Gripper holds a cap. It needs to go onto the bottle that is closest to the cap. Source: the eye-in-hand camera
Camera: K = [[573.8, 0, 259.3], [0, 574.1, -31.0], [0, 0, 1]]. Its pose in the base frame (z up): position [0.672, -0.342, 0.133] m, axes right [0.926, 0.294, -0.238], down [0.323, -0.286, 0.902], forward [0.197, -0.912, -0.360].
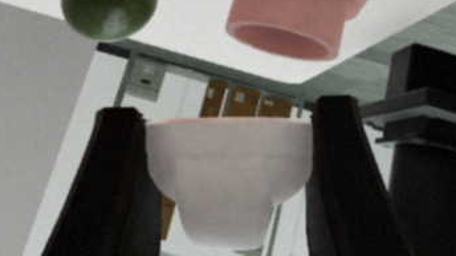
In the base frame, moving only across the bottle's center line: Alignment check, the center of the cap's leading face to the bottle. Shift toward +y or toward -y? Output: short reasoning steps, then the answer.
Move to the right ≈ 4.9 mm, along [0.97, 0.25, 0.00]
Move further from the camera ≈ -7.3 mm, along [0.25, -0.97, 0.00]
y: 4.9 × 0.25 + -7.3 × -0.97 = 8.3 mm
=> +y

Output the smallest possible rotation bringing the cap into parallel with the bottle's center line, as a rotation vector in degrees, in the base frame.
[-1, -15, 0]

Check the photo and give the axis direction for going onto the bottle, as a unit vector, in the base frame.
[0.00, 0.00, -1.00]

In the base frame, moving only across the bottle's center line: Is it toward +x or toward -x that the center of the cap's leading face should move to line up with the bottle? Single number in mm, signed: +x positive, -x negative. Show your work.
Move to the right ≈ 4.9 mm, along [0.97, 0.25, 0.00]
Move further from the camera ≈ -7.3 mm, along [0.25, -0.97, 0.00]
x: 4.9 × 0.97 + -7.3 × 0.25 = 2.9 mm
=> 2.9

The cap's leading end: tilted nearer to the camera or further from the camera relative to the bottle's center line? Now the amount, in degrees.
4° nearer

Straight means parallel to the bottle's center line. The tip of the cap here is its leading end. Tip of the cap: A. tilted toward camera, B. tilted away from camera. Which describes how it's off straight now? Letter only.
A

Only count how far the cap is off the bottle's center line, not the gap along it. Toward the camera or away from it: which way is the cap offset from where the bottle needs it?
Away

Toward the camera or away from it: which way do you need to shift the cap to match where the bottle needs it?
Toward

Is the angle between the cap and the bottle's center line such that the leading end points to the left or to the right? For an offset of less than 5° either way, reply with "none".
Left

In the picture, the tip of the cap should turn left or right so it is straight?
right

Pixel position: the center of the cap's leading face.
[231, 120]

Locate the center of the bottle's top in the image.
[281, 43]

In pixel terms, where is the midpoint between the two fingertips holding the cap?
[230, 133]

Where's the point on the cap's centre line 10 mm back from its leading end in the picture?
[231, 184]

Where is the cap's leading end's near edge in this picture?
[231, 117]

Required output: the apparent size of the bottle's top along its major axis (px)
117

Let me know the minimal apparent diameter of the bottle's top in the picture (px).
30

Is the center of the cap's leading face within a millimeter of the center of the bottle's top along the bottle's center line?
No

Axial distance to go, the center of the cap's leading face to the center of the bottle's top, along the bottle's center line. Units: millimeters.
13.1 mm

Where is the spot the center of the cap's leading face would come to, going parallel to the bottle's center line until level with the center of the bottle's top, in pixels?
[250, 46]

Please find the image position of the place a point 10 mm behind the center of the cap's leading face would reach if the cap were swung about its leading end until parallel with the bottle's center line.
[215, 182]
